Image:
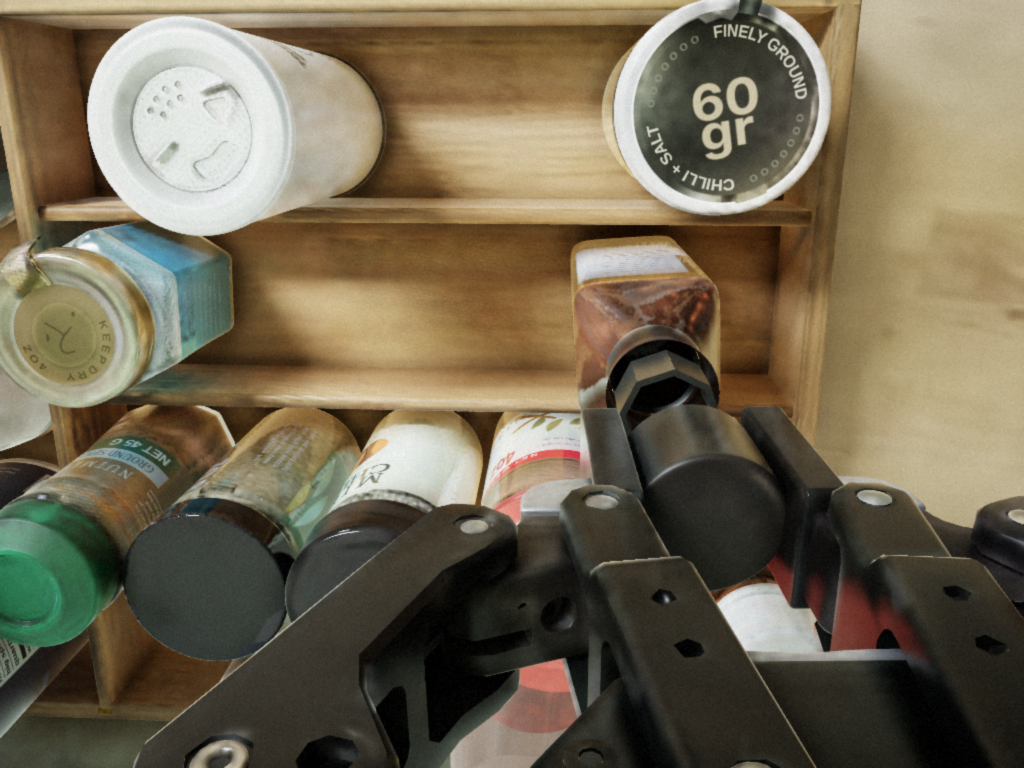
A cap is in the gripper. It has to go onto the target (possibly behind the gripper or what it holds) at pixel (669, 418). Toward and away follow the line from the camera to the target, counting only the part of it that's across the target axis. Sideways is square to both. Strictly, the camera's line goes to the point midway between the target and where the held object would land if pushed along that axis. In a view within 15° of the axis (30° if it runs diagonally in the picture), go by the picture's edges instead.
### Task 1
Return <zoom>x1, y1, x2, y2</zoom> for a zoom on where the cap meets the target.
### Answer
<zoom>580, 350, 830, 600</zoom>
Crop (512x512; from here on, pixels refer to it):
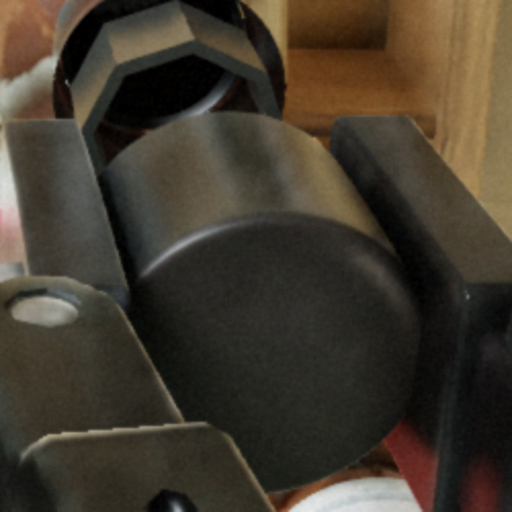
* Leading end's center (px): (216, 240)
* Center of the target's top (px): (183, 140)
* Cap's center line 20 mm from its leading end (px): (264, 362)
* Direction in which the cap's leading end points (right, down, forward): [-0.01, -0.40, 0.92]
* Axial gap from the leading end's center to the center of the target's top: 22 mm
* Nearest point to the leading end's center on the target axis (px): (212, 221)
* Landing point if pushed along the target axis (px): (187, 157)
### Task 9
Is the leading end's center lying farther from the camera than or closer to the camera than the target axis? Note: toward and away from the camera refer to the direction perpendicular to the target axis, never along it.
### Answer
Farther
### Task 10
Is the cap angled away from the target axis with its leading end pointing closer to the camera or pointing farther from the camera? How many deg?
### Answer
Closer, 8°
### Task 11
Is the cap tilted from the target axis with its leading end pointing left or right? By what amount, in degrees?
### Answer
Left, 1°
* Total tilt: 8°
